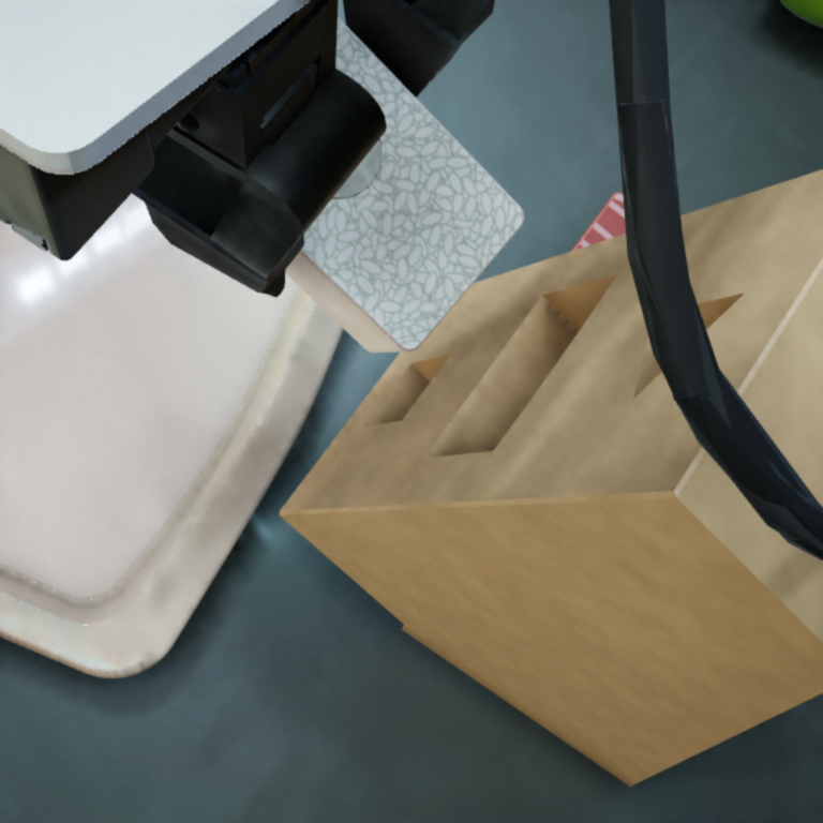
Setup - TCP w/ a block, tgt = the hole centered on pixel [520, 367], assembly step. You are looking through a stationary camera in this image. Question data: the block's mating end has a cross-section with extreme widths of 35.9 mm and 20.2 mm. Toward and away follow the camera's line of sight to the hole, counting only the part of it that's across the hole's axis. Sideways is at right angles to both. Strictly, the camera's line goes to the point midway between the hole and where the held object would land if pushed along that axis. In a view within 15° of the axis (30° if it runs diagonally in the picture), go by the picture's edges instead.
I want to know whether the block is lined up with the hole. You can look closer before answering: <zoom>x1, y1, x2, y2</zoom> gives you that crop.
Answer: <zoom>300, 120, 700, 520</zoom>
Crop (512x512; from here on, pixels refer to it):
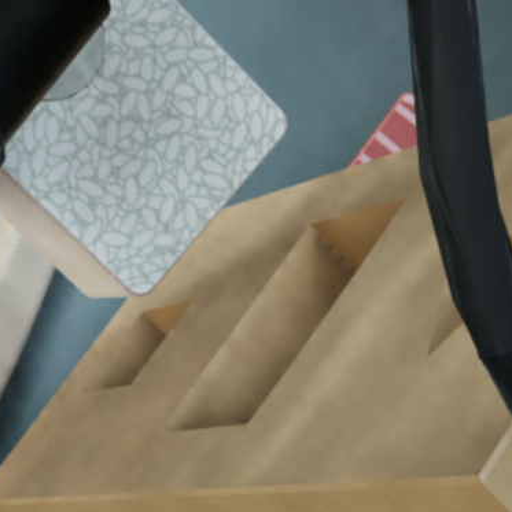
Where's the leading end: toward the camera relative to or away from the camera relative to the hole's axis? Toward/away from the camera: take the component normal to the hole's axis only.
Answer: Away
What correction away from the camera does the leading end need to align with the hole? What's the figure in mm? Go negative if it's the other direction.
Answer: -17
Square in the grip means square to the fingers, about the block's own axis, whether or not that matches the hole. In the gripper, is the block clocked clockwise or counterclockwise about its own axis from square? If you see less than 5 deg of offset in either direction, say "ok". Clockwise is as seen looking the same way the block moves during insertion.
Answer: Clockwise
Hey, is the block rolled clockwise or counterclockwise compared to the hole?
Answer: Clockwise
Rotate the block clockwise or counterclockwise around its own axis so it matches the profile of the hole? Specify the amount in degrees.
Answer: Counterclockwise, 8.9 deg
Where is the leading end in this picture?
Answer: [194, 216]
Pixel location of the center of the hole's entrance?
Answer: [282, 316]
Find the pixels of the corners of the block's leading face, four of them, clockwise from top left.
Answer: [239, 137], [294, 125], [144, 303], [98, 304]
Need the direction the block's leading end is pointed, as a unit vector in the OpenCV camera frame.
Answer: [0.70, 0.66, 0.28]
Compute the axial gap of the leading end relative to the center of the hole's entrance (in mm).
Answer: 15 mm
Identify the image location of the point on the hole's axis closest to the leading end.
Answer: [209, 245]
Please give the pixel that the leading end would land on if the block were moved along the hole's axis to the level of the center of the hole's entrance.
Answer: [263, 284]
